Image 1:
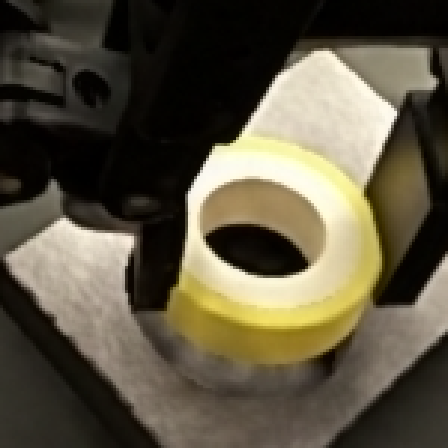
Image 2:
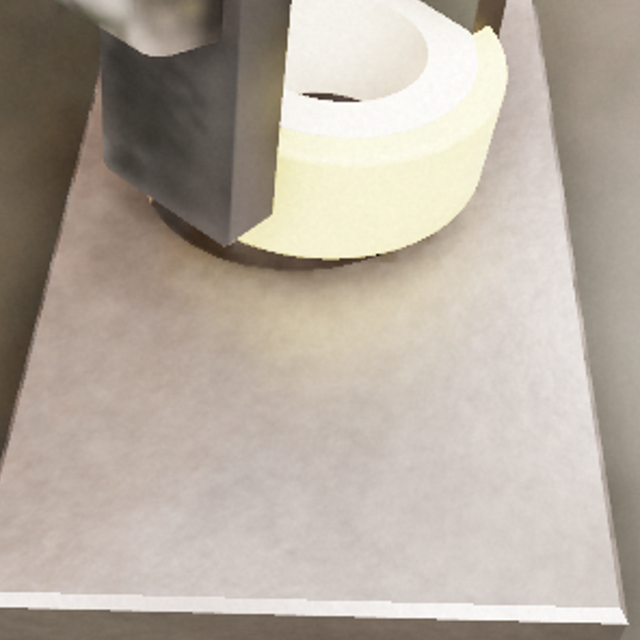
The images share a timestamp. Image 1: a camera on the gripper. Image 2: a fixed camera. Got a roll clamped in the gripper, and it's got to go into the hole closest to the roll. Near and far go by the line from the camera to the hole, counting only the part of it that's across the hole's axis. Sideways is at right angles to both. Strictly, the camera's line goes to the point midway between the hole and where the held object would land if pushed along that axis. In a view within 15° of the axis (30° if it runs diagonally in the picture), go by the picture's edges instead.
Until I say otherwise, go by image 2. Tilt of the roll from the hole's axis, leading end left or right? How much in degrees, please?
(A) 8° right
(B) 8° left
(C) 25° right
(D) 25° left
B
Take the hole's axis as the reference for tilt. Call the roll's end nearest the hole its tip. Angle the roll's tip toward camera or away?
away
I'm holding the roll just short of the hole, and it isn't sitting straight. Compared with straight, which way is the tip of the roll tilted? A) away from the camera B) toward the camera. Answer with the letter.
B
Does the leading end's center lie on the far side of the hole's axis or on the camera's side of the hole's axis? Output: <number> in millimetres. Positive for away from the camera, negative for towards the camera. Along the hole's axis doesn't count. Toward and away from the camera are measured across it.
-3.3
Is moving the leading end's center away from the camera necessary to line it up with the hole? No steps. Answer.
Yes
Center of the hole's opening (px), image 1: (241, 294)
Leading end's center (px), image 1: (251, 270)
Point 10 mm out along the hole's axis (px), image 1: (257, 270)
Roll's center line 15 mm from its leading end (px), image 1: (264, 226)
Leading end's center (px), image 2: (321, 145)
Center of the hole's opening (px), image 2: (308, 144)
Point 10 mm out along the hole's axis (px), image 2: (306, 90)
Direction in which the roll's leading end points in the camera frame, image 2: [-0.13, 0.71, 0.69]
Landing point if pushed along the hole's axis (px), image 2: (321, 162)
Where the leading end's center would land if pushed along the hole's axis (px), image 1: (246, 277)
